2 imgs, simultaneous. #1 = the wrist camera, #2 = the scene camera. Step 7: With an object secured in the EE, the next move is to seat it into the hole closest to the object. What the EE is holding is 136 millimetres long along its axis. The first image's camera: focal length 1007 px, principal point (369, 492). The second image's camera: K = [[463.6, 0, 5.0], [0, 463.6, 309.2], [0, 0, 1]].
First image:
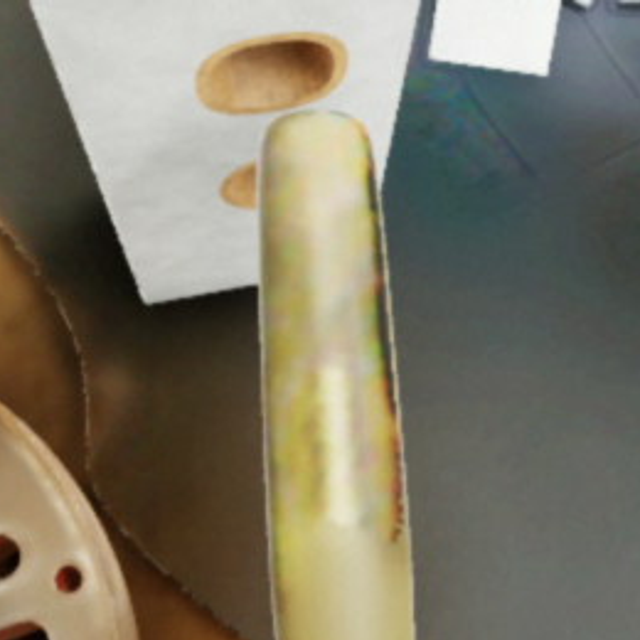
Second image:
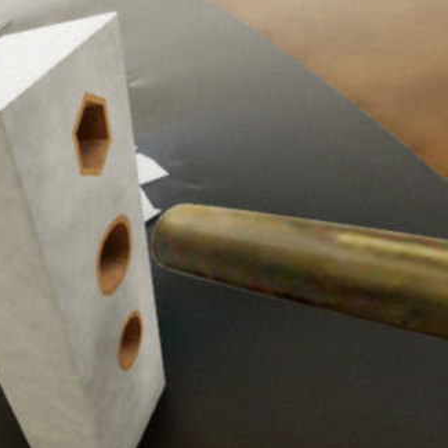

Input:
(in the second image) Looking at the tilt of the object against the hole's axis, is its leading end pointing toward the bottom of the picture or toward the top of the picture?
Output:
up
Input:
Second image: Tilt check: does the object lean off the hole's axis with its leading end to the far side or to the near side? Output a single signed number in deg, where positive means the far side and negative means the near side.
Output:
7
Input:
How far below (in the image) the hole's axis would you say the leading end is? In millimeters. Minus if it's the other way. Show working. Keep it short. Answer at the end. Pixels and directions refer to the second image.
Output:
Leading end at (161, 233), hole at (115, 255)
Gap along the axis ≈ 8.9 mm
Pushed straight in, it lands at (117, 230)
Its miss has a component of 25.3 px toward the top of the picture
Scale that way ≈ 5.09 px/mm
Offset = 25.3 / 5.09 = 5.0 mm
Answer: -5.0
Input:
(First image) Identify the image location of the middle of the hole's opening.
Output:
(272, 75)
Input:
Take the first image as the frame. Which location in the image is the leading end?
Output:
(314, 125)
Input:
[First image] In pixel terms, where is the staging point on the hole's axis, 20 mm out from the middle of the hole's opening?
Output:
(311, 247)
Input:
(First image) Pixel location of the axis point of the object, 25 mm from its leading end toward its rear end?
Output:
(327, 360)
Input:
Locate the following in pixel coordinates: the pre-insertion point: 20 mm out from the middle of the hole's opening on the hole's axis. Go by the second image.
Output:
(221, 267)
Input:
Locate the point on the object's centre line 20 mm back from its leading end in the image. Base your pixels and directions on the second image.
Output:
(278, 256)
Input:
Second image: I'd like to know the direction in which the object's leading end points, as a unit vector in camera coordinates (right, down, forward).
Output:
[-0.71, -0.29, 0.64]
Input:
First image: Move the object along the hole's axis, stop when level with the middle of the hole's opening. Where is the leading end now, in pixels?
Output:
(295, 48)
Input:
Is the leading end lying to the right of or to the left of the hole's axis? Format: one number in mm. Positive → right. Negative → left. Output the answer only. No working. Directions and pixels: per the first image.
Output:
3.1
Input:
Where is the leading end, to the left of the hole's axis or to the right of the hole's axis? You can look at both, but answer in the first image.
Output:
right
